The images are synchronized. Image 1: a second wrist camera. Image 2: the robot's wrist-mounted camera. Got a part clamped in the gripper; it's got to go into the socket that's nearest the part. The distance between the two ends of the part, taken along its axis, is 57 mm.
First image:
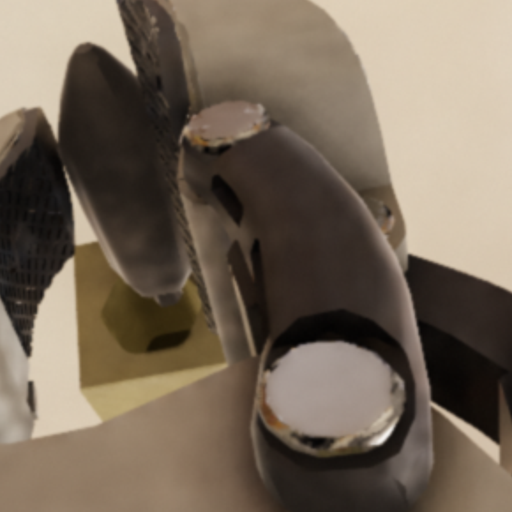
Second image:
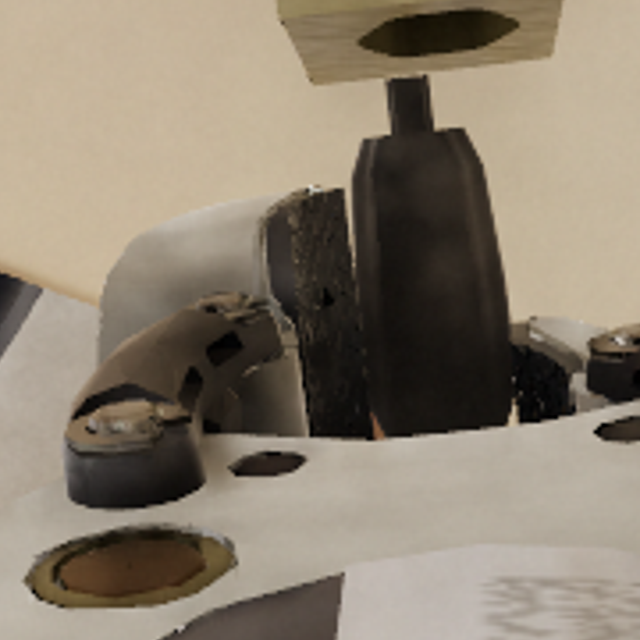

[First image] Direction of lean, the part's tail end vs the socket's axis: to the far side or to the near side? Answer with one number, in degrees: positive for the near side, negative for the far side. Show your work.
Leading end at [168, 296]
50 mm back along its center line: [96, 85]
If it were straight, that would be at [97, 129]
The difference has a component of 45.0 px to the far side
At about 4.54 px/mm, that's 45.0 / 4.54 = 9.9 mm
Its tail end leans asin(9.9 / 50) = 11° that way, so its leading end points to the near side
Answer: -11
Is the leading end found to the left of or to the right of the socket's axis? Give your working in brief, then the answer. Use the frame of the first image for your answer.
Leading end at [168, 296], socket at [150, 307]
Gap along the axis ≈ 5.6 mm
Pushed straight in, it lands at [174, 309]
Its miss has a component of 20.3 px right
Scale that way ≈ 4.94 px/mm
Offset = 20.3 / 4.94 = 4.1 mm
Answer: right
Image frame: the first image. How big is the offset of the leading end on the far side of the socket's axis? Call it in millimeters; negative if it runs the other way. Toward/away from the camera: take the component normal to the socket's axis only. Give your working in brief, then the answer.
The first image: leading end at [168, 296], socket at [150, 307]
The second image: leading end at [406, 77], socket at [438, 34]
Let g be the gap along the axis, d the offset away from the first image's camera, and s the offset to the right in the first image
s ≈ 4.1 mm
In the first image it looks 0.5 mm out along the axis: 0.52 g + 0.85 d - 0.02 s = 0.5
In the second image it looks 4.9 mm out along the axis: 0.96 g + 0.26 d + 0.07 s = 4.9
Solving: g = 5.5 mm, d = -2.7 mm
Answer: -2.7
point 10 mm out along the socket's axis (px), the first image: [139, 282]
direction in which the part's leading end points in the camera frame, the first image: [0.30, 0.74, 0.60]
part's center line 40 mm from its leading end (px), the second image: [442, 389]
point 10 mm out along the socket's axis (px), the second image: [447, 109]
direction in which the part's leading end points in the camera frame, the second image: [-0.11, -0.99, 0.08]
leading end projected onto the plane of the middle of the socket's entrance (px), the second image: [401, 35]
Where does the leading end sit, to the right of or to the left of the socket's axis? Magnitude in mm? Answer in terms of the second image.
left, 4.7 mm
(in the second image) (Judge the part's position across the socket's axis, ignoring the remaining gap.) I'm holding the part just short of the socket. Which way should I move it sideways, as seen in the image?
Right.
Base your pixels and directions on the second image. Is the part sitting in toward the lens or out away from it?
in
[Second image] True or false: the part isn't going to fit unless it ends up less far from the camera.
False
